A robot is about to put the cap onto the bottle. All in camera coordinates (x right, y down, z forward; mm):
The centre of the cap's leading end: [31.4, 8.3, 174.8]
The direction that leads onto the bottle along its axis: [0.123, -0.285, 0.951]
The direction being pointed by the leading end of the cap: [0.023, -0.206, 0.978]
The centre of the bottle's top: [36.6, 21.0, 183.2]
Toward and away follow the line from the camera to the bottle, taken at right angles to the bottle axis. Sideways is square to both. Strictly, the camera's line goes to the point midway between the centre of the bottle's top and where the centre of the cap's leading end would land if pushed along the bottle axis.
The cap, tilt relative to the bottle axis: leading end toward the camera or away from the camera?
away
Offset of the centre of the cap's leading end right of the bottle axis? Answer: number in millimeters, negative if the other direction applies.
-1.7
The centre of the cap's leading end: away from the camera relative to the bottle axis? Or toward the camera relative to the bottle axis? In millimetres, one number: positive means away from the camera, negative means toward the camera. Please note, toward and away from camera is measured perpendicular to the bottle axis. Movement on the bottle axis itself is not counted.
-15.2
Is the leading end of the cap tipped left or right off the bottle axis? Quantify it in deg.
left, 7 degrees
